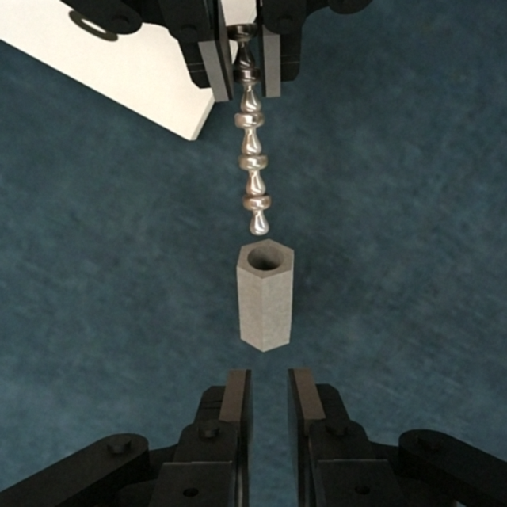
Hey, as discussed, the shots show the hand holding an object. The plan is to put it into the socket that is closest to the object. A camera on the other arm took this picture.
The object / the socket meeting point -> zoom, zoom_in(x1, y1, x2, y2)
zoom_in(140, 110, 350, 320)
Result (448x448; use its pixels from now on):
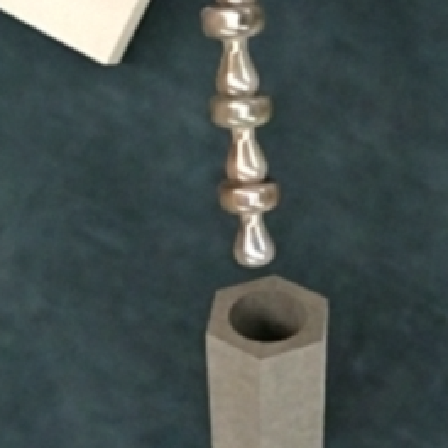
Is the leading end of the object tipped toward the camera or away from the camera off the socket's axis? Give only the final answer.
toward
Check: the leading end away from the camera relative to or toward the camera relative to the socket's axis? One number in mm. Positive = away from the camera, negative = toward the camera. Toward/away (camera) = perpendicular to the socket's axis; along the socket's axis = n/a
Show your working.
Leading end at (255, 262), socket at (267, 315)
Gap along the axis ≈ 9.3 mm
Pushed straight in, it lands at (256, 299)
Its miss has a component of 16.2 px away from the camera
Scale that way ≈ 3.33 px/mm
Offset = 16.2 / 3.33 = 4.9 mm
Answer: 4.9
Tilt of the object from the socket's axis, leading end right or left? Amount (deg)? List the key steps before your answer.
Leading end at (255, 262)
30 mm back along its center line: (241, 107)
If it were straight, that would be at (252, 128)
The difference has a component of 11.4 px left
At about 5.59 px/mm, that's 11.4 / 5.59 = 2.0 mm
Its tail end leans asin(2.0 / 30) = 4° that way, so its leading end points right
Answer: 4° right
